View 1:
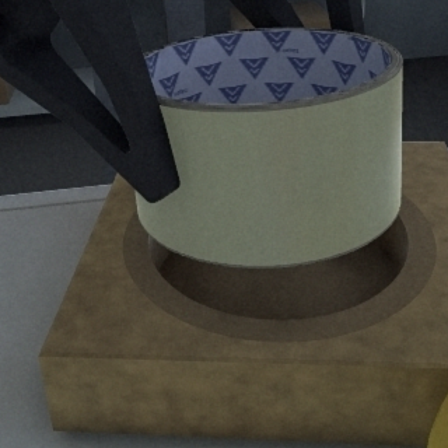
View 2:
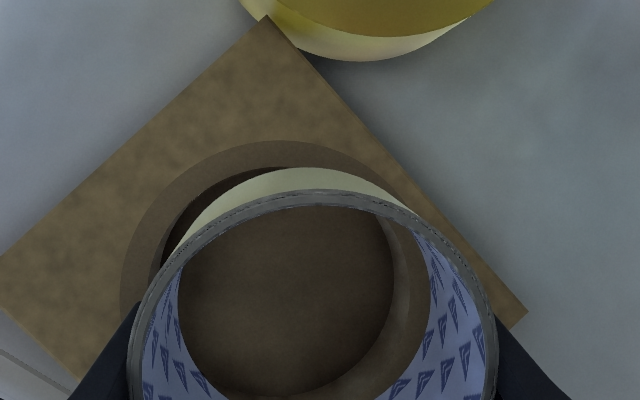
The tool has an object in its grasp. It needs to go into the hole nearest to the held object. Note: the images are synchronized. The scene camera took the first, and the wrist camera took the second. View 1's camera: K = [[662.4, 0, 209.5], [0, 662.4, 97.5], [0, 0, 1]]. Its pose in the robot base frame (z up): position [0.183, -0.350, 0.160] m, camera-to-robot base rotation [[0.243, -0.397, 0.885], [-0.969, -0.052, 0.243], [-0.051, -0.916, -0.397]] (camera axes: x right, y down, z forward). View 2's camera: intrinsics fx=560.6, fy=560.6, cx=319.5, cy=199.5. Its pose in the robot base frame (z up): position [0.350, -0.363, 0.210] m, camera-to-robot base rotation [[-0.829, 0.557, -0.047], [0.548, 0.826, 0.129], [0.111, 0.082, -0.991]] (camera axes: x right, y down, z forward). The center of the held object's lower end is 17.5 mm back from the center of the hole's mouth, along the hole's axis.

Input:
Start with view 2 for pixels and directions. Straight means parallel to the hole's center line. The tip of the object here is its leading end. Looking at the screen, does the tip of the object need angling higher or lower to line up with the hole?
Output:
Lower
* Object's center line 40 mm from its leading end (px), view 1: (259, 76)
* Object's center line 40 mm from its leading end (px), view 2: (316, 364)
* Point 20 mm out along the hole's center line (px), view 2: (284, 315)
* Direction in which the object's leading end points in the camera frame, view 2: [-0.08, -0.16, 0.98]
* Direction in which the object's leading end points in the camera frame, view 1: [0.08, 0.94, 0.32]
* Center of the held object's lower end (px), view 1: (266, 195)
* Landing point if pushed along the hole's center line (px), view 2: (301, 290)
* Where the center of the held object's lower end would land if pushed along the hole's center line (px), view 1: (267, 241)
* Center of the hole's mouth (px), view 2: (281, 298)

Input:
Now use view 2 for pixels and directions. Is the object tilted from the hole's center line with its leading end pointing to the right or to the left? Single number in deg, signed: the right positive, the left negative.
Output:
2
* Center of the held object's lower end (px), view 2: (306, 304)
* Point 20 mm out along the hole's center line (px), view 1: (275, 178)
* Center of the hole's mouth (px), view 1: (275, 229)
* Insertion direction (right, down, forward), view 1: [0.05, 0.92, 0.40]

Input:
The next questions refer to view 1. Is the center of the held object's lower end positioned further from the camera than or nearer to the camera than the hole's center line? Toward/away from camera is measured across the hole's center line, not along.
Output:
Nearer

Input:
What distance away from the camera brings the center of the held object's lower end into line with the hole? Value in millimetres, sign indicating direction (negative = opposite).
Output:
6.5
